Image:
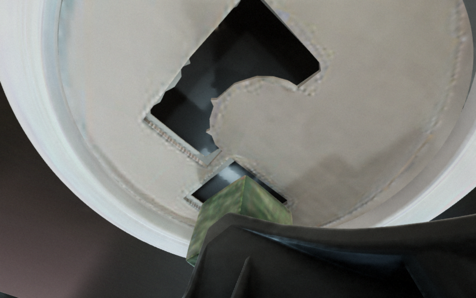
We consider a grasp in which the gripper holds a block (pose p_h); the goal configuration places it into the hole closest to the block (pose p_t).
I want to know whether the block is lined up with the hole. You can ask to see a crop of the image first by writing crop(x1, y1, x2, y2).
crop(170, 100, 360, 290)
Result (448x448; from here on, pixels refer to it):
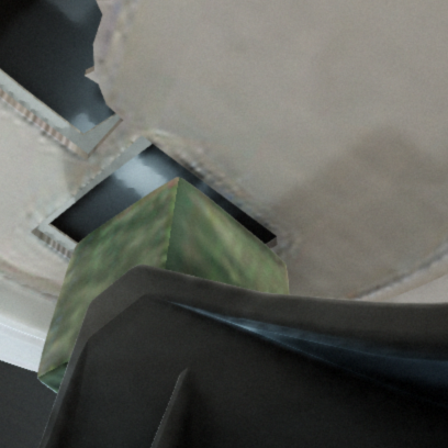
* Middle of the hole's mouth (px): x=154, y=237
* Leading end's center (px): x=179, y=251
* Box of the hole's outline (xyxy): [28, 135, 283, 319]
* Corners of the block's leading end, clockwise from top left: x=72, y=241, x=179, y=169, x=290, y=261, x=179, y=318
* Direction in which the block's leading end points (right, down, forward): [0.12, -0.60, 0.79]
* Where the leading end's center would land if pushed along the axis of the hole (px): x=180, y=236
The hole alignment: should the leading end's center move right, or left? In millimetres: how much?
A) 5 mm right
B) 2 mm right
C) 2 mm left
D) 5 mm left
D
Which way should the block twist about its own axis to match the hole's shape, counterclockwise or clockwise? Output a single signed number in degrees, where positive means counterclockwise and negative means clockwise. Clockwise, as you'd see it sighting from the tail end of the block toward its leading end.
2
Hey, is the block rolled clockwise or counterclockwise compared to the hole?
Clockwise
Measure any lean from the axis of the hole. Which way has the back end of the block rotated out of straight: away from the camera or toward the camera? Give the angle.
Away from the camera, 2°
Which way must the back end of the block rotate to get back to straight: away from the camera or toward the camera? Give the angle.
Toward the camera, 2°
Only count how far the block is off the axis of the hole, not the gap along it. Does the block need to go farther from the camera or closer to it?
Farther from the camera, by 1 mm.
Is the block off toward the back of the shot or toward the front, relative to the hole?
Toward the front
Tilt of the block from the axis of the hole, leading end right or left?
Right
